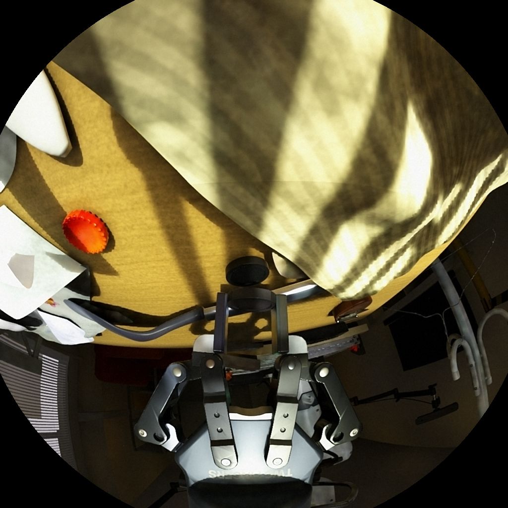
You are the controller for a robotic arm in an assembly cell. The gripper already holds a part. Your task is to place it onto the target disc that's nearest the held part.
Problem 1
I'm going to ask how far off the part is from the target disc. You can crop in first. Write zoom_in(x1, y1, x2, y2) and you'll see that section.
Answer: zoom_in(210, 210, 310, 310)
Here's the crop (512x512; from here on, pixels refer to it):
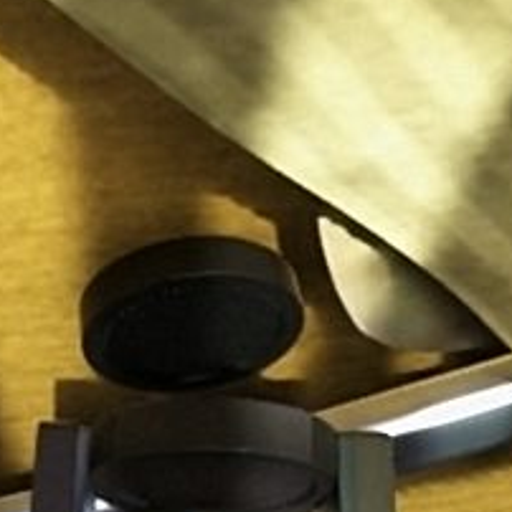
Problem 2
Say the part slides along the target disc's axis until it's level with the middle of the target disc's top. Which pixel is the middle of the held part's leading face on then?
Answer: (192, 317)
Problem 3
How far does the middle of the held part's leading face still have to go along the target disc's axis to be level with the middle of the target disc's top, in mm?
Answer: 19.0 mm
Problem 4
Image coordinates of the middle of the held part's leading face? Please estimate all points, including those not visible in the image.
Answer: (214, 442)
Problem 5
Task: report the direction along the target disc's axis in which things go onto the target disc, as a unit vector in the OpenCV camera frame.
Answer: [-0.16, -0.78, 0.60]
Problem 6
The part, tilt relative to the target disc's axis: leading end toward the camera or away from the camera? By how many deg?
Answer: toward, 5°
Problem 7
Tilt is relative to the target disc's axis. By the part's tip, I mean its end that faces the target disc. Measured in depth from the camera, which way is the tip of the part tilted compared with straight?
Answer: Toward the camera
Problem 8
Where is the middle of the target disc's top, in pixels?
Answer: (194, 339)
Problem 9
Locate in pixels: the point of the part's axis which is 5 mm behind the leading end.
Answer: (213, 479)
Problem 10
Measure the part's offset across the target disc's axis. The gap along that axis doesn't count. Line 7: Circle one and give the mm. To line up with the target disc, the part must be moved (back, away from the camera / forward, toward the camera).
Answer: Back, away from the camera, 5.9 mm
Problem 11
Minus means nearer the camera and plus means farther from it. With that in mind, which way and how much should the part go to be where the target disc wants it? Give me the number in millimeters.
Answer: +5.9 mm
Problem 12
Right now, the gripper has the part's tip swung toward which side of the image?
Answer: Right
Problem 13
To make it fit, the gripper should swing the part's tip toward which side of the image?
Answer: Left
